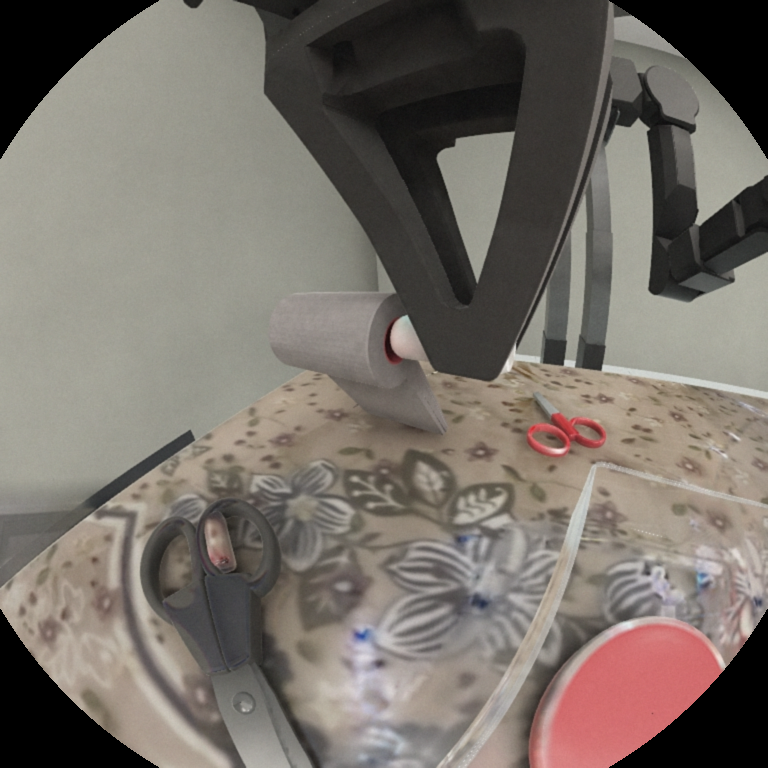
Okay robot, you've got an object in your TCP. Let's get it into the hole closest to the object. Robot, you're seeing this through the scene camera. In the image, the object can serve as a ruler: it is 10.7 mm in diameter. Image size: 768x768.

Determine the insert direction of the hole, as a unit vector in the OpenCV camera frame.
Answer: [-0.82, -0.18, 0.55]
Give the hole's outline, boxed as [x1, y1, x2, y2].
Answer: [385, 319, 408, 362]
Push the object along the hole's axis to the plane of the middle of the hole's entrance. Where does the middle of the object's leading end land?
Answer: [392, 335]
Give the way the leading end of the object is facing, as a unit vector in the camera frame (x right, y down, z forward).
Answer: [-0.81, -0.18, 0.55]
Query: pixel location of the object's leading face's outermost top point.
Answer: [403, 315]
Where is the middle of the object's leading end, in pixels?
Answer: [400, 336]
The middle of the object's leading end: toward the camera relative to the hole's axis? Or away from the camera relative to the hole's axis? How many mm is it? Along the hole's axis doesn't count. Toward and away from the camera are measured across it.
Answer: toward, 3 mm
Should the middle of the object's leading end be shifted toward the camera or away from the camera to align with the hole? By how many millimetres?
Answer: away, 3 mm
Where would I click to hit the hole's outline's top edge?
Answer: [400, 319]
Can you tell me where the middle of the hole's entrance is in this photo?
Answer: [397, 340]
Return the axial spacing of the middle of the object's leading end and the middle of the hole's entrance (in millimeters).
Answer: 2 mm
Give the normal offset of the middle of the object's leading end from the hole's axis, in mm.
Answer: 3 mm
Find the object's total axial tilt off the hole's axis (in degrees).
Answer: 1 degree
